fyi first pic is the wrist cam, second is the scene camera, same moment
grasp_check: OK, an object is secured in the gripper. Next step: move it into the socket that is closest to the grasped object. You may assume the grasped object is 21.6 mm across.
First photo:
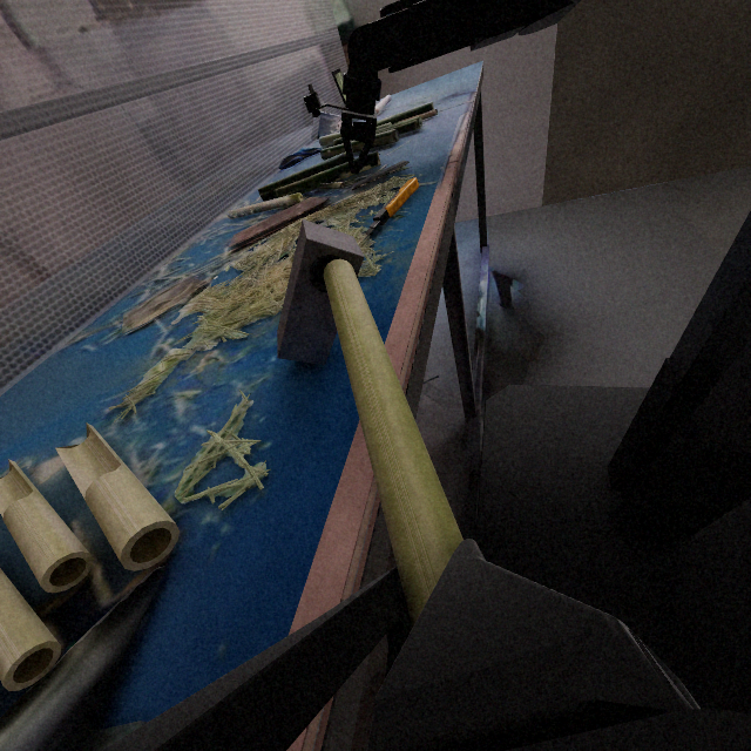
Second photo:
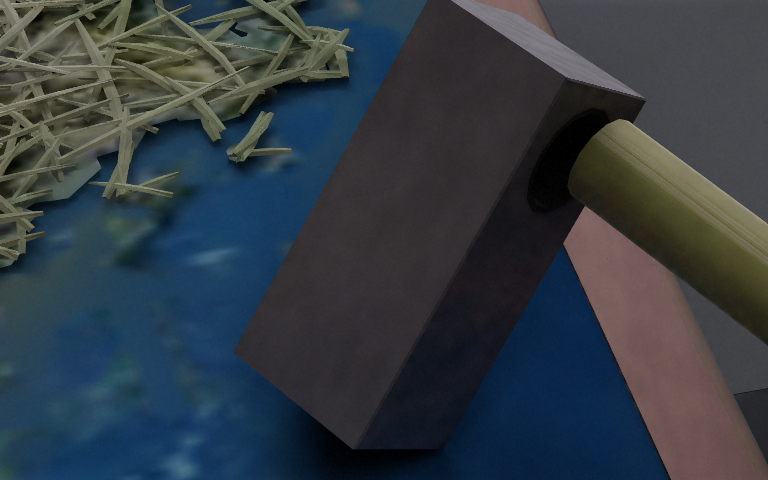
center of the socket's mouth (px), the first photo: [329, 274]
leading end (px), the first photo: [338, 274]
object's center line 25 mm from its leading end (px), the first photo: [345, 292]
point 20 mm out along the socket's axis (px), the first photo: [333, 287]
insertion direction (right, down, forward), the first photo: [-0.23, -0.66, 0.71]
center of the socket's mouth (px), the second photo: [568, 161]
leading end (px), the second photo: [599, 157]
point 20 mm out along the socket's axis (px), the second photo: [633, 206]
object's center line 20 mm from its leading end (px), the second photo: [663, 206]
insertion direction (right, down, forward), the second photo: [-0.70, -0.52, 0.48]
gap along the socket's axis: 3.9 mm
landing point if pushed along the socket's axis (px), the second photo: [587, 149]
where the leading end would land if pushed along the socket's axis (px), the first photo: [338, 271]
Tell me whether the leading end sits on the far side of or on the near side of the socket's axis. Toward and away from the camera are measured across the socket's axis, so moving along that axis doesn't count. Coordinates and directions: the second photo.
far side
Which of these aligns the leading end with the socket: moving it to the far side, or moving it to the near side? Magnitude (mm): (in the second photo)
near side, 4.4 mm
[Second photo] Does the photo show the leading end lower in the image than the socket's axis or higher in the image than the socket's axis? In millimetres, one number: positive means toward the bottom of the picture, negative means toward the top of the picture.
-4.6
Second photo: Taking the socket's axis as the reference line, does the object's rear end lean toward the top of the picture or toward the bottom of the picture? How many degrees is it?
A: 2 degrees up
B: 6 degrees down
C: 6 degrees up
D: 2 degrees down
D
